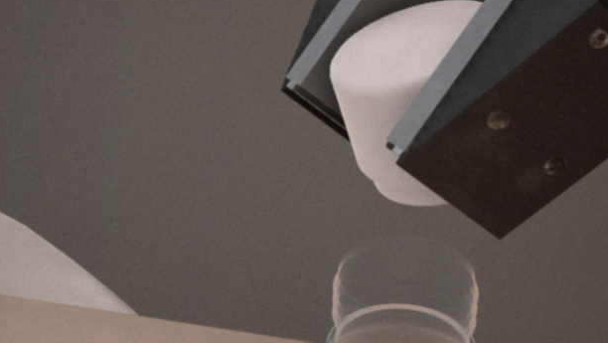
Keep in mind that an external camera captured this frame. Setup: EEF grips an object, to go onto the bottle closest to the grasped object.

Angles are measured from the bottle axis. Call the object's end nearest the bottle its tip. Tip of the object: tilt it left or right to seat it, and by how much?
Left by 19°
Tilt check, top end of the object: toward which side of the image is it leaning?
Left
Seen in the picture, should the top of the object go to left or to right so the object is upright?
right
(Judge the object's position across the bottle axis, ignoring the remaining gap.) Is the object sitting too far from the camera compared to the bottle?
Yes
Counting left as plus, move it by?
6.8 mm
